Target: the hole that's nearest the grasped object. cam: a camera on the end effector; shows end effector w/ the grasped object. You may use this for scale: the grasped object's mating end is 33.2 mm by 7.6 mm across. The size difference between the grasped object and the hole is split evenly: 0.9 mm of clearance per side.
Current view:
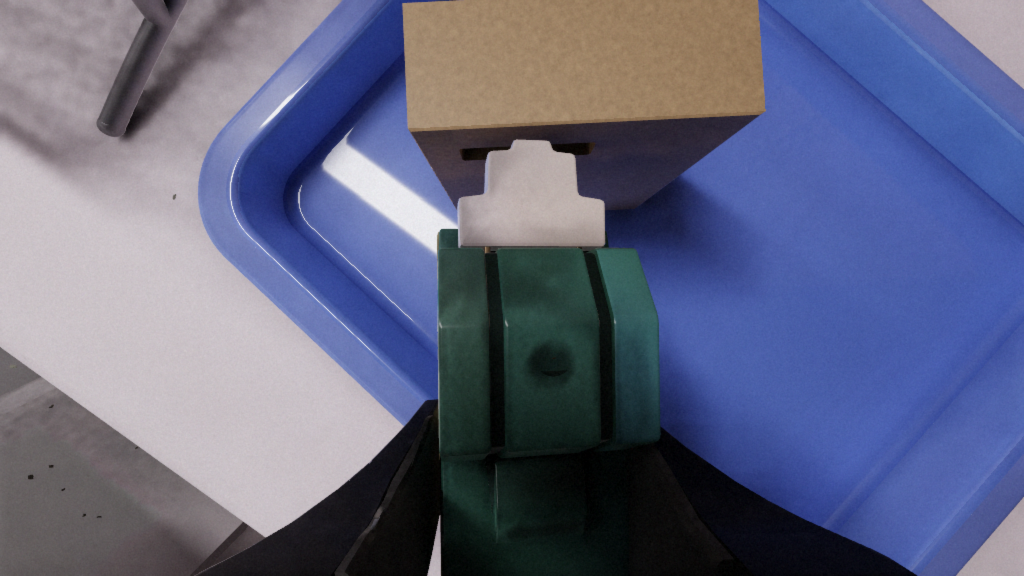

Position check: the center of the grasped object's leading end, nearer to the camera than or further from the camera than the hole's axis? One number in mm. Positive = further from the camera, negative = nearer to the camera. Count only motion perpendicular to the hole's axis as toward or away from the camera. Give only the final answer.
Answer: -14.2
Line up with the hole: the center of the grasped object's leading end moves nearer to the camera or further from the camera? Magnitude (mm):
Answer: 14.2 mm further
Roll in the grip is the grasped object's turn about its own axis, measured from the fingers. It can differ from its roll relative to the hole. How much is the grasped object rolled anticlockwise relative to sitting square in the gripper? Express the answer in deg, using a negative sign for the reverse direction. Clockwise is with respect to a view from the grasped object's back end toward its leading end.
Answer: -8
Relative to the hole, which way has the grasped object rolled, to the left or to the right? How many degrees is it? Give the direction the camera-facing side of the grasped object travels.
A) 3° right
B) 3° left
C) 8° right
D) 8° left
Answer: C
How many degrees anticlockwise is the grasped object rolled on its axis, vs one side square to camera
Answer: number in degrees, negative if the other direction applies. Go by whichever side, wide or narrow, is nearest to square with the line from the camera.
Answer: -11
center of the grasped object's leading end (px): (529, 145)
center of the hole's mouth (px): (527, 151)
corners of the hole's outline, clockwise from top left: (458, 148), (596, 142), (589, 154), (462, 160)
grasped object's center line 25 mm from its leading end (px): (531, 252)
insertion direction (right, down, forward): [-0.05, -1.00, 0.03]
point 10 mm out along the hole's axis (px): (528, 189)
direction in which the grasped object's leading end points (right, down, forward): [-0.02, -1.00, 0.04]
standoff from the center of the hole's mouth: 3.4 mm
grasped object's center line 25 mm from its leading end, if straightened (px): (534, 252)
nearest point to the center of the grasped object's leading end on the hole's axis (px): (527, 164)
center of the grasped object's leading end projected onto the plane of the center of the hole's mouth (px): (528, 130)
